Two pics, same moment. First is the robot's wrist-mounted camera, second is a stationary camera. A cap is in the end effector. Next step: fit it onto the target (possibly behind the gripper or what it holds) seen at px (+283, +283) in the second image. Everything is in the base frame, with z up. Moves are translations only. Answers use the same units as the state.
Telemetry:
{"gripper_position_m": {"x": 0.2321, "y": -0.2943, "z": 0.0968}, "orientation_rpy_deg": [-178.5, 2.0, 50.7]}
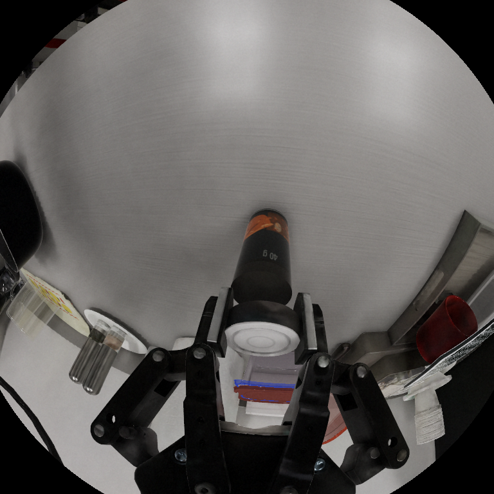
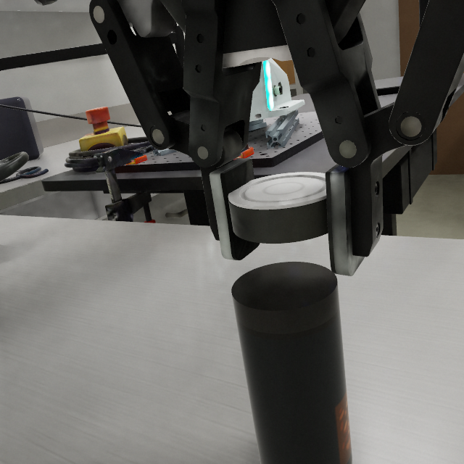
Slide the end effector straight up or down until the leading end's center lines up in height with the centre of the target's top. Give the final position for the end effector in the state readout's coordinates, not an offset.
{"x": 0.2321, "y": -0.2943, "z": 0.0728}
